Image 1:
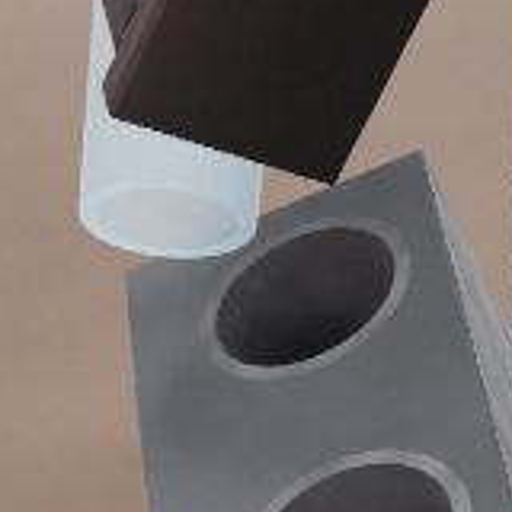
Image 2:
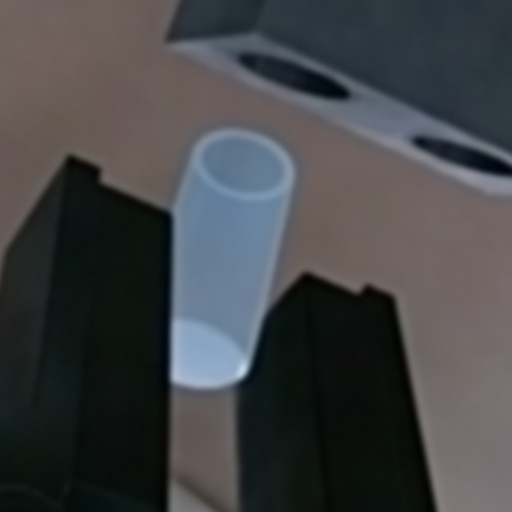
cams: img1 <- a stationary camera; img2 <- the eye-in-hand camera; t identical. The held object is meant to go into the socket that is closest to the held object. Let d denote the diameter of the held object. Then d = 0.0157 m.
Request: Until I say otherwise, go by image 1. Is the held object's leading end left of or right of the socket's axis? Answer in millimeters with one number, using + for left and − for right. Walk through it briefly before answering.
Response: Leading end at (167, 218), socket at (304, 295)
Gap along the axis ≈ 13.7 mm
Pushed straight in, it lands at (231, 328)
Its miss has a component of 79.4 px left
Scale that way ≈ 11.22 px/mm
Offset = 79.4 / 11.22 = 7.1 mm
Final answer: 7.1

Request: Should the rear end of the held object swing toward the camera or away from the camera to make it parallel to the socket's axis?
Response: Toward
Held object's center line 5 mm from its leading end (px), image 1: (172, 165)
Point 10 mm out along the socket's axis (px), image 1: (259, 214)
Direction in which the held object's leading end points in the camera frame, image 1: [-0.09, 0.90, 0.43]
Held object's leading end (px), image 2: (243, 165)
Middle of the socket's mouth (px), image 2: (293, 77)
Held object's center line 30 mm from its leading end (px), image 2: (194, 339)
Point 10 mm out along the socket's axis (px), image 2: (271, 142)
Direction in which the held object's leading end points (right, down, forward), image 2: [0.19, -0.66, 0.73]
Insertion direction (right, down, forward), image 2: [0.33, -0.91, 0.26]
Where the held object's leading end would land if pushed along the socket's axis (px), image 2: (273, 79)
